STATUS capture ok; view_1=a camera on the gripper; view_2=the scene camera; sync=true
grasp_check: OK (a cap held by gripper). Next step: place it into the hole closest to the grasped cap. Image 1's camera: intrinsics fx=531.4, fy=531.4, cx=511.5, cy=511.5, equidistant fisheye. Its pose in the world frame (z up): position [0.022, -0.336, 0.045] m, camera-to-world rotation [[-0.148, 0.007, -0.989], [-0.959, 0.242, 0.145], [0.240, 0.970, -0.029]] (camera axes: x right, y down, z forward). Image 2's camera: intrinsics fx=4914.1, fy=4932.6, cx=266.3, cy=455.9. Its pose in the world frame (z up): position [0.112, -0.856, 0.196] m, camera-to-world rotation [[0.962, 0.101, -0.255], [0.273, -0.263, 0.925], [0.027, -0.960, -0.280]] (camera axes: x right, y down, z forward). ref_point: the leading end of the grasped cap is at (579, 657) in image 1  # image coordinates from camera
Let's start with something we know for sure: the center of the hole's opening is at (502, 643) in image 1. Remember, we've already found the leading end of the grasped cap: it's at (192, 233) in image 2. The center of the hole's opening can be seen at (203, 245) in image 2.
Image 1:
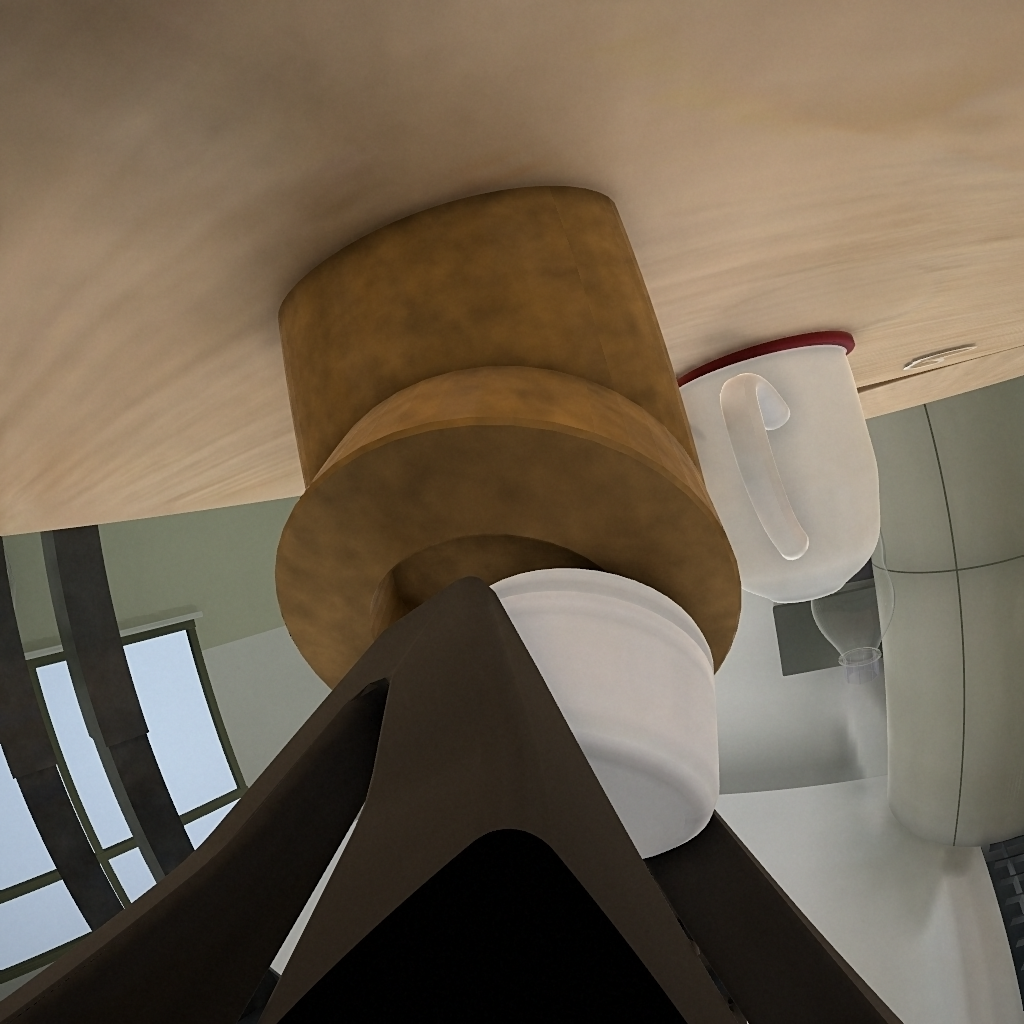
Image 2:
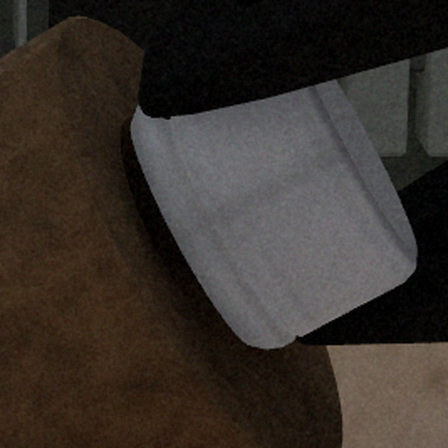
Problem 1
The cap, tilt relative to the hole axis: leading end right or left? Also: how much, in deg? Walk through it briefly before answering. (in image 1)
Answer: Leading end at (579, 657)
10 mm back along its center line: (568, 724)
If it were straight, that would be at (581, 724)
The difference has a component of 13.3 px left
At about 8.99 px/mm, that's 13.3 / 8.99 = 1.5 mm
Its back end leans asin(1.5 / 10) = 9° that way, so its leading end points right
Final answer: Right, 9 degrees
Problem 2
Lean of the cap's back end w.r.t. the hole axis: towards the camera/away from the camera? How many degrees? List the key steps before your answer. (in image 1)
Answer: If it were straight, the cap would be seen about 50° from end-on
It's seen about 50° from end-on
Its back end leans 50 - 50 = 0°
Final answer: 0 degrees
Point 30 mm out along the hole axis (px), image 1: (477, 872)
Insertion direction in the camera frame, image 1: [0.06, -0.56, 0.83]
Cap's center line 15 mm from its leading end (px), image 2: (306, 172)
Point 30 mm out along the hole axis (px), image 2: (421, 120)
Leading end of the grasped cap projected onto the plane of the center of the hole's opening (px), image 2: (174, 243)
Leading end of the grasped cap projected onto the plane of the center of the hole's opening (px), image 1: (579, 643)
